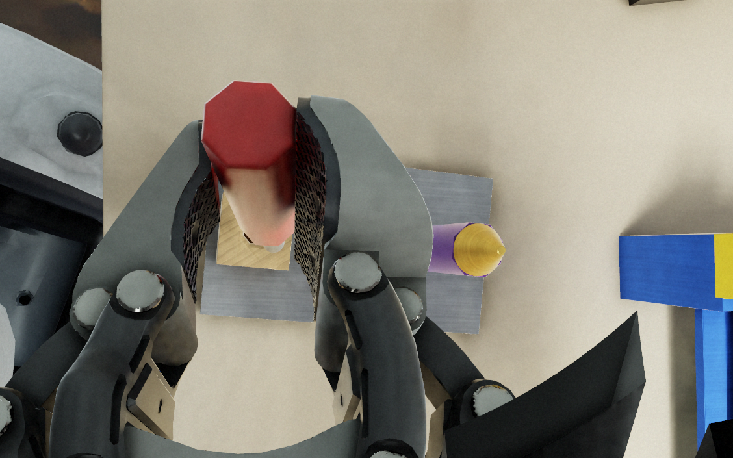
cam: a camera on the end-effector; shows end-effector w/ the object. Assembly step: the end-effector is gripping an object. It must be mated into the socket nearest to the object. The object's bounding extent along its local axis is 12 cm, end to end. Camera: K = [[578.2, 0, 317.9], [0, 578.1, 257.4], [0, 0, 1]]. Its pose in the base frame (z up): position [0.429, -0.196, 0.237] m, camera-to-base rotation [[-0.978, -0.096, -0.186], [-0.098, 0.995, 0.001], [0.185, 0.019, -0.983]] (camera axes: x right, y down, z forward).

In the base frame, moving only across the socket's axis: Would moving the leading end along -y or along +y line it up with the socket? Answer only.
-y

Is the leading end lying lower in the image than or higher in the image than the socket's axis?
lower

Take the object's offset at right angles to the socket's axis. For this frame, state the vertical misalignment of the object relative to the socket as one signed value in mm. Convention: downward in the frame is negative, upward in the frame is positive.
-5 mm

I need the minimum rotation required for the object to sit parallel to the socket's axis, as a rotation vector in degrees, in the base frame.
[-10, -9, 0]

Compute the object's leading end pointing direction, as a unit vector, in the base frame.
[-0.16, 0.17, -0.97]

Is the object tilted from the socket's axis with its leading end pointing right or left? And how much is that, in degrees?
8° right

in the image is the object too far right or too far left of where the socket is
too far right

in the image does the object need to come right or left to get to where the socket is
left

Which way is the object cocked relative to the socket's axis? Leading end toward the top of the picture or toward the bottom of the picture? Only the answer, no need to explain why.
down
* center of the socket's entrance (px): (256, 231)
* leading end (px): (273, 242)
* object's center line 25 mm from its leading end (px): (270, 229)
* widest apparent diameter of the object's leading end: 22 px
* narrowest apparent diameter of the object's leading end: 21 px
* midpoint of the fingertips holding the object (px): (256, 123)

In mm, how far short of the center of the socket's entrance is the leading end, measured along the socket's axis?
Unclear from nearly end-on: about 1 to 26 mm. A side view would help.
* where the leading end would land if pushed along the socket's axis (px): (270, 242)
